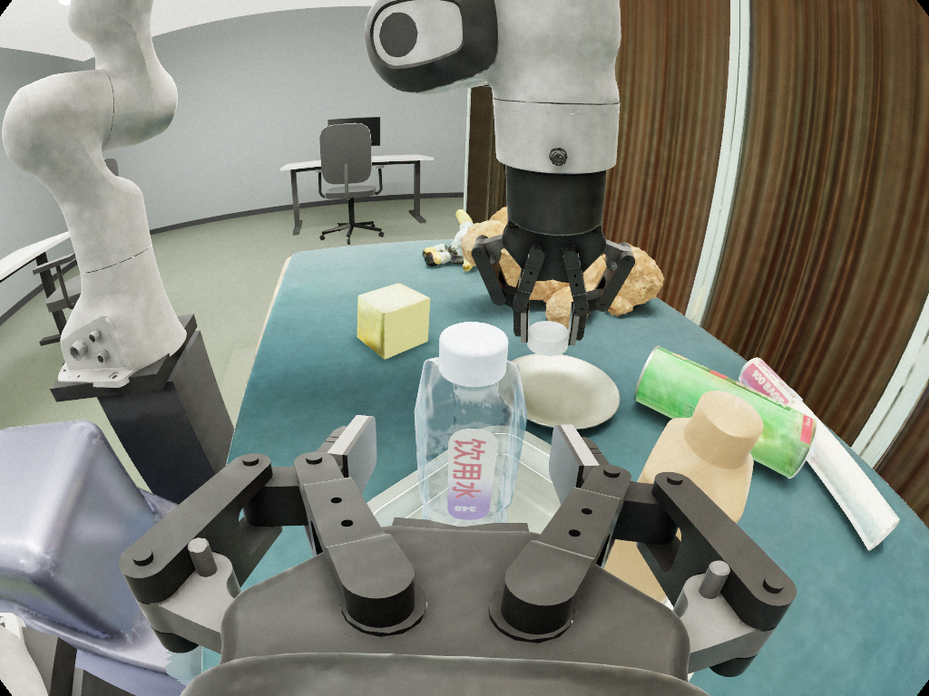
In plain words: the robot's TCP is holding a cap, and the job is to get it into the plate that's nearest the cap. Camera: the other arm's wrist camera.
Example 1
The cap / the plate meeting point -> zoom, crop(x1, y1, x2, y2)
crop(390, 240, 660, 510)
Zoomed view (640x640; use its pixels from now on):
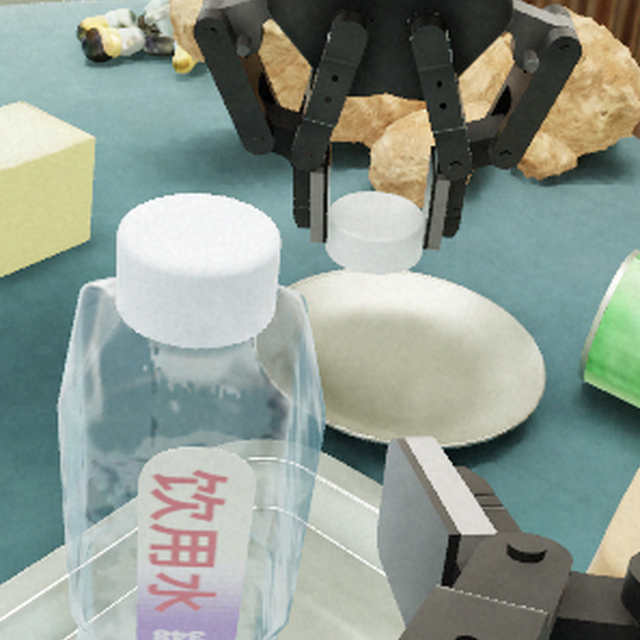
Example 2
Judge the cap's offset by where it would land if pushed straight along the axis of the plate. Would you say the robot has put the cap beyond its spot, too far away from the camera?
No
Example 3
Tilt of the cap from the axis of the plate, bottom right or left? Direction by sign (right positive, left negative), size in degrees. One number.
+3
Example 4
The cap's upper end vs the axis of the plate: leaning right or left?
Left
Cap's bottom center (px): (373, 248)
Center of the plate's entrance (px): (402, 345)
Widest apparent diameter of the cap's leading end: 97 px
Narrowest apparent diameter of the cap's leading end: 51 px
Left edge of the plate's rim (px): (262, 319)
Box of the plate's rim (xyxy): [260, 270, 540, 442]
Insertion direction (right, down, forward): [-0.04, 0.86, 0.51]
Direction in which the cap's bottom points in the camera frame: [0.03, 0.84, 0.54]
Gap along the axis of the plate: 52.3 mm
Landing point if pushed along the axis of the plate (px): (356, 351)
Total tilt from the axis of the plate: 4°
